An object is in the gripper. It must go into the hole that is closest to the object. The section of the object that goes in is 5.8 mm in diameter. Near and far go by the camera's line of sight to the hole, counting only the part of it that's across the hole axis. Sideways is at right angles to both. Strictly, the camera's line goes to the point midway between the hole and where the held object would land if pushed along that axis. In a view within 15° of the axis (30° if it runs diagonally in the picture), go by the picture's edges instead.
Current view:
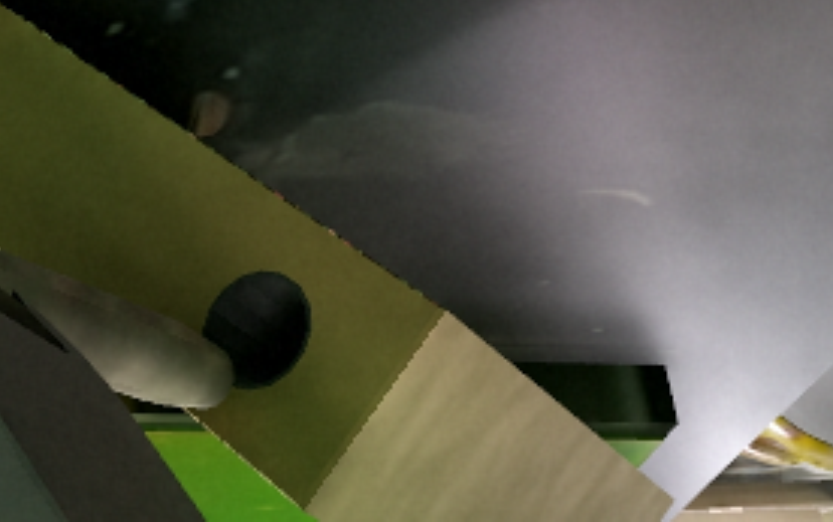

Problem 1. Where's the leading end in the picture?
(219, 381)

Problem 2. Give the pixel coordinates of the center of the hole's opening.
(256, 329)

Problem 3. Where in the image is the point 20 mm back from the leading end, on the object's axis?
(67, 328)

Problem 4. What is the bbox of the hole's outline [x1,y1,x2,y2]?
[206, 275, 306, 384]

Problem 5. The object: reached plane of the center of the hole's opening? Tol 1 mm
Yes

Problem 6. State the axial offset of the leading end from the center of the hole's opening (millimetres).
0.9 mm

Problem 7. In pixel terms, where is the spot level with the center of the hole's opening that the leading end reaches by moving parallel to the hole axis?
(225, 385)

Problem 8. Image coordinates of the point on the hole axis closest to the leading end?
(250, 325)

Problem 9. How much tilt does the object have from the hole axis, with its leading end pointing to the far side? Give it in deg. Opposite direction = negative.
+6.0

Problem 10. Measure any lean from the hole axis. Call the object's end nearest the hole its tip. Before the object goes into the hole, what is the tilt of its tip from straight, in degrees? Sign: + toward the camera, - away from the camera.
-6.0°

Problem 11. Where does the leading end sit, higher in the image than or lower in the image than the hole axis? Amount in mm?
Lower, 4.4 mm

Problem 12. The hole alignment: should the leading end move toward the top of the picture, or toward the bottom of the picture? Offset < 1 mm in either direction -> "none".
Up

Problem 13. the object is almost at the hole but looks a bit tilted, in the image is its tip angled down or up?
its tip is angled up.

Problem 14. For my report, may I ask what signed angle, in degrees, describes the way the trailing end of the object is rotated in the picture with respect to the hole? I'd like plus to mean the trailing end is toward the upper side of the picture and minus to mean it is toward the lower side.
-6.7°
